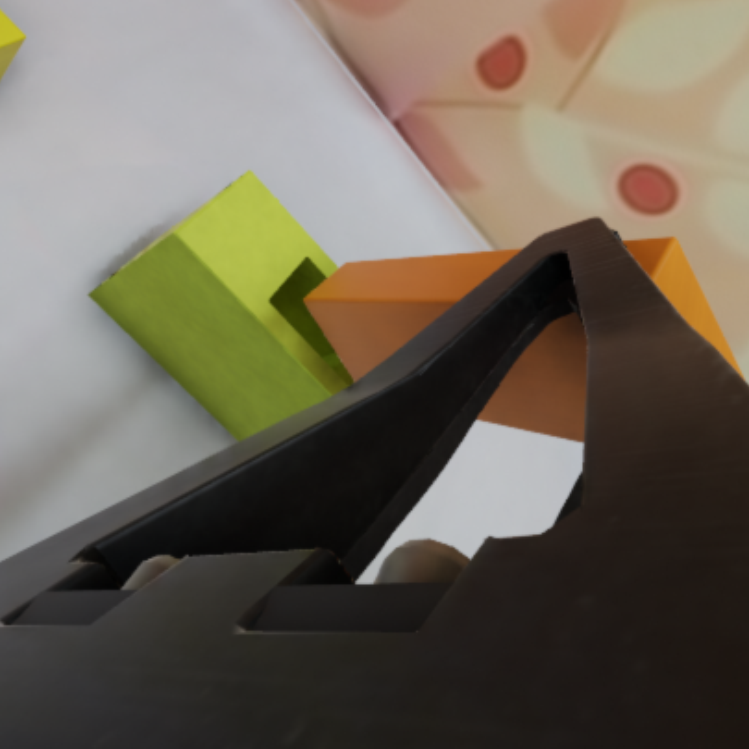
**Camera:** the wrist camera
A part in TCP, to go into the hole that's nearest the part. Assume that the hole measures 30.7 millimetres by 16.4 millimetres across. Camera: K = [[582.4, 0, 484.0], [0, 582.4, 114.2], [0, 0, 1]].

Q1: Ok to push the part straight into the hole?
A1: Not yet. Swing the part's rear end 12° up in the image and 9° away from the camera, pivoting on its leading end. Turn it 7° counterclockwise, as seen from its rear end. Move the part 4.2 mm up in the image and 2.7 mm away from the camera. Then slide it straight in.

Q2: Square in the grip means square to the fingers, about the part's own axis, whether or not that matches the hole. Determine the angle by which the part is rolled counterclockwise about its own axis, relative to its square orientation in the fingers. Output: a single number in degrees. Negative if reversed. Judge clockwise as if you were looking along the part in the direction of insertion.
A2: 0
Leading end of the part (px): (354, 327)
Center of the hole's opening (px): (327, 319)
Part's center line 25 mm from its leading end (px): (417, 332)
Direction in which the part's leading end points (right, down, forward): [-0.69, 0.22, 0.69]
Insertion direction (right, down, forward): [-0.73, 0.43, 0.54]
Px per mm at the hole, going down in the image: 4.0
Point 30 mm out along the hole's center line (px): (402, 289)
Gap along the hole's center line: 12.8 mm
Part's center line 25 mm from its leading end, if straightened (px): (423, 301)
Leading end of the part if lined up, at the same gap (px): (357, 307)
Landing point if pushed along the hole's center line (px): (324, 339)
